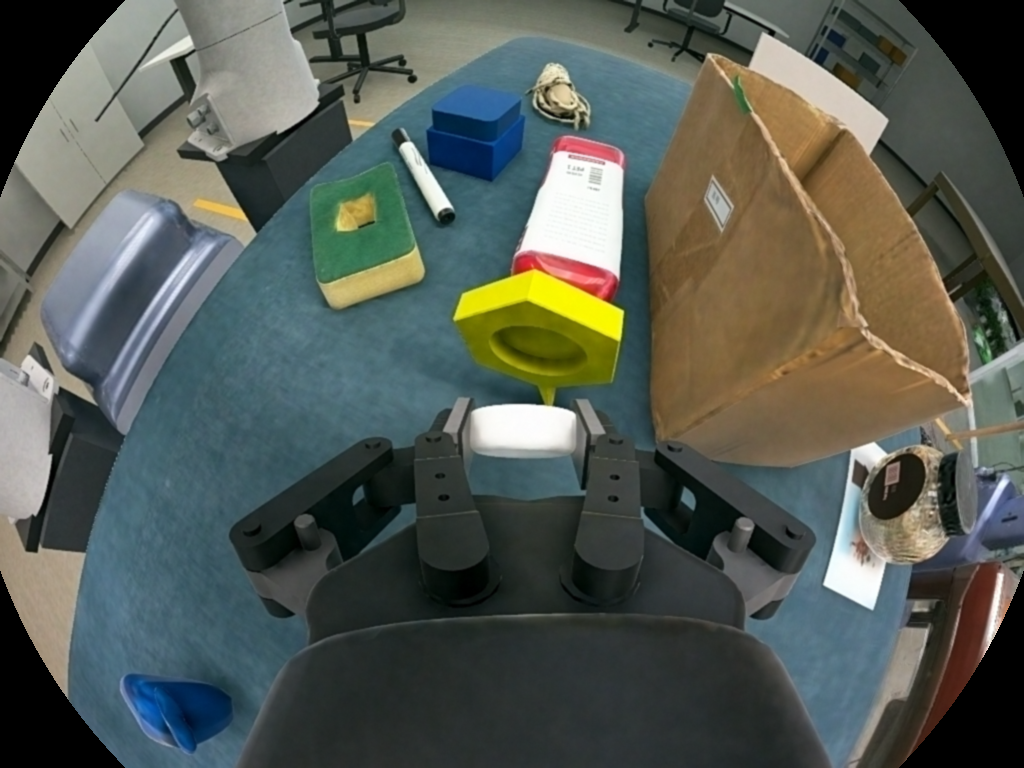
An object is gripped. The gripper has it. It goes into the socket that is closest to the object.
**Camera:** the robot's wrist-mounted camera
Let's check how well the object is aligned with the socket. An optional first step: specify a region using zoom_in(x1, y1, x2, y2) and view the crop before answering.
zoom_in(430, 300, 630, 500)
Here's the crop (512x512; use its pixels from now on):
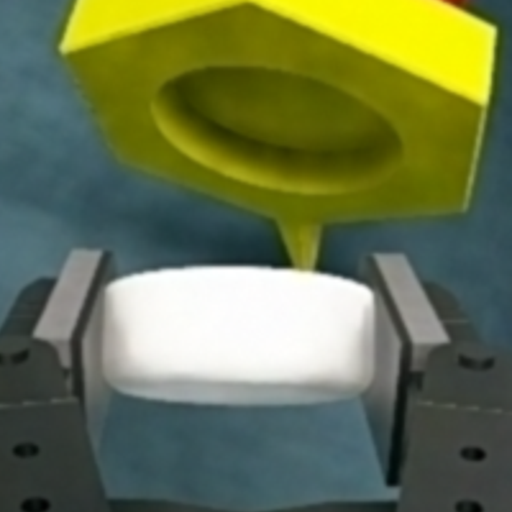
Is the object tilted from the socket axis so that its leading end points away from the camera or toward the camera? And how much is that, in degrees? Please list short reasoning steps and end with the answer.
If it were straight, the object would be seen about 73° from end-on
It's seen about 79° from end-on
Its rear end leans 79 - 73 = 6° away from the camera, so its leading end points toward the camera
Final answer: toward, 6 deg
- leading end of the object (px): [239, 297]
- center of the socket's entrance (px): [276, 136]
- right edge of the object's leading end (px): [372, 300]
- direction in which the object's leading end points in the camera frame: [0.03, -0.96, 0.28]
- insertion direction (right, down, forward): [0.23, -0.90, 0.37]
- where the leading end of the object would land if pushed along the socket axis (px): [276, 136]
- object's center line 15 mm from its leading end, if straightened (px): [217, 391]
